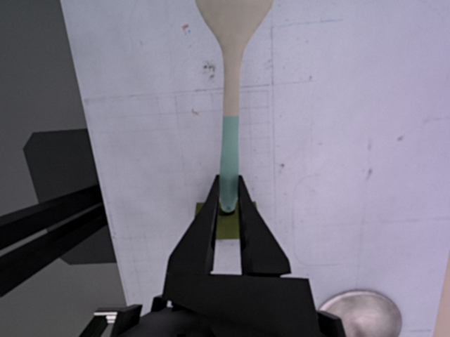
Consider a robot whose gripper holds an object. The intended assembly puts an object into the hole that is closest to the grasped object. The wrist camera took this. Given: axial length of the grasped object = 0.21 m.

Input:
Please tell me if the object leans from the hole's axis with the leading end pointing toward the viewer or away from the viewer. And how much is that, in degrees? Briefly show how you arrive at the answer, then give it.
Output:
If it were straight, the object would be seen about 38° from end-on
It's seen about 37° from end-on
Its back end leans 38 - 37 = 1° toward the viewer, so its leading end points away from the viewer
Answer: away, 1 degree

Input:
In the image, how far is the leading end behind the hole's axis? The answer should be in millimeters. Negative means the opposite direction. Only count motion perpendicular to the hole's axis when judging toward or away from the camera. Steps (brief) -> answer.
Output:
Leading end at (228, 211), hole at (225, 211)
Gap along the axis ≈ 6.8 mm
Pushed straight in, it lands at (227, 215)
Its miss has a component of 3.3 px toward the viewer
Scale that way ≈ 0.72 px/mm
Offset = 3.3 / 0.72 = 4.6 mm
Answer: -4.6

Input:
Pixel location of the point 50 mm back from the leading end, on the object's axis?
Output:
(229, 177)

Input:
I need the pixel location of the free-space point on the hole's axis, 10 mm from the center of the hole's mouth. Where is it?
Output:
(225, 206)

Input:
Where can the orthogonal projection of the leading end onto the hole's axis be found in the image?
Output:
(225, 207)

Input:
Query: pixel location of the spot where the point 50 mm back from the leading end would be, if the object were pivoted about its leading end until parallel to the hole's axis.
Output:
(229, 176)
